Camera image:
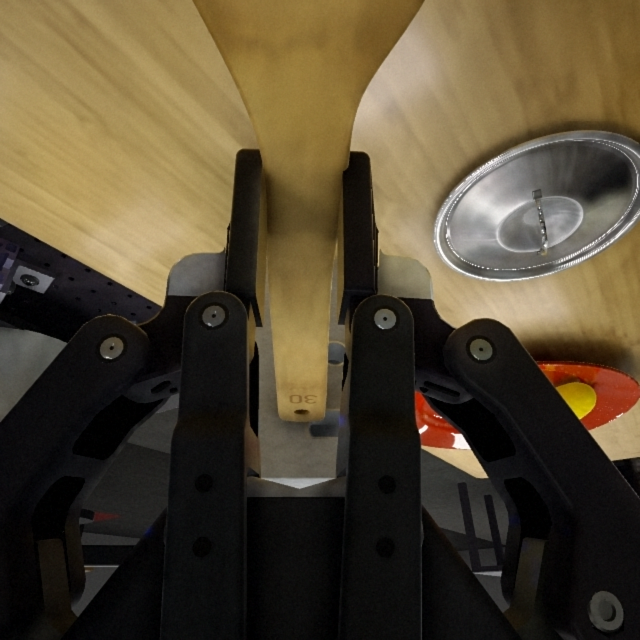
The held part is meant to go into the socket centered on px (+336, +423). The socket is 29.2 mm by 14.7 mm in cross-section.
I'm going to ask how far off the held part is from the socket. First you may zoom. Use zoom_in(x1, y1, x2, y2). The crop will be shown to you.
zoom_in(180, 260, 390, 470)
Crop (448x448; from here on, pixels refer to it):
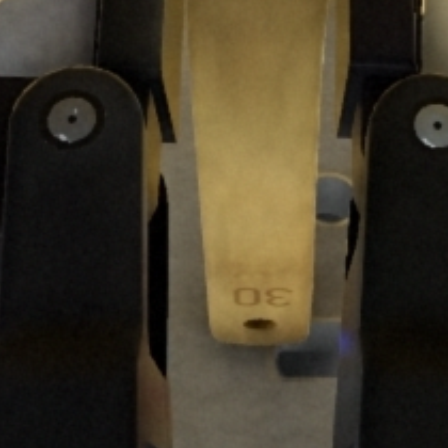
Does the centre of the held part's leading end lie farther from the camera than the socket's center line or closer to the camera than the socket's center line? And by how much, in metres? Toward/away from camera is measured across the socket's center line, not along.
farther, 0.0034 m
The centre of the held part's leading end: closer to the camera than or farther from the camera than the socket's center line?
farther
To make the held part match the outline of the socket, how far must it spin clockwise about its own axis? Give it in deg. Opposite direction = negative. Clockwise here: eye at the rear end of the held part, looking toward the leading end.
-0.1
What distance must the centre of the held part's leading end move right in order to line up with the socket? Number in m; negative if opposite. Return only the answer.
0.0189
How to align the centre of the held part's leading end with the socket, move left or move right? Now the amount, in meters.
right, 0.0189 m
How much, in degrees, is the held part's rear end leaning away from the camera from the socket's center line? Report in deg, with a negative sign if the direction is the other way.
0.8
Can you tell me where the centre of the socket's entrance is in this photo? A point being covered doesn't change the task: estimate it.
[333, 349]
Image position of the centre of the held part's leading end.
[260, 330]
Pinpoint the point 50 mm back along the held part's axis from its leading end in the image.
[260, 244]
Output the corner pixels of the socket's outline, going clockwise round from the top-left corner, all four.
[276, 321], [389, 321], [392, 378], [275, 377]
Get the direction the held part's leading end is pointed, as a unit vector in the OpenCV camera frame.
[-0.03, 0.54, 0.84]
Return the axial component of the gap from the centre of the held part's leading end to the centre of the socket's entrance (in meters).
0.0007 m
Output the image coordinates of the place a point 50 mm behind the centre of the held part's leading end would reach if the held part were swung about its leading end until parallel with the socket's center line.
[258, 247]
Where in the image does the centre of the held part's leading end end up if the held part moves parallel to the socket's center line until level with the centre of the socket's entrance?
[260, 331]
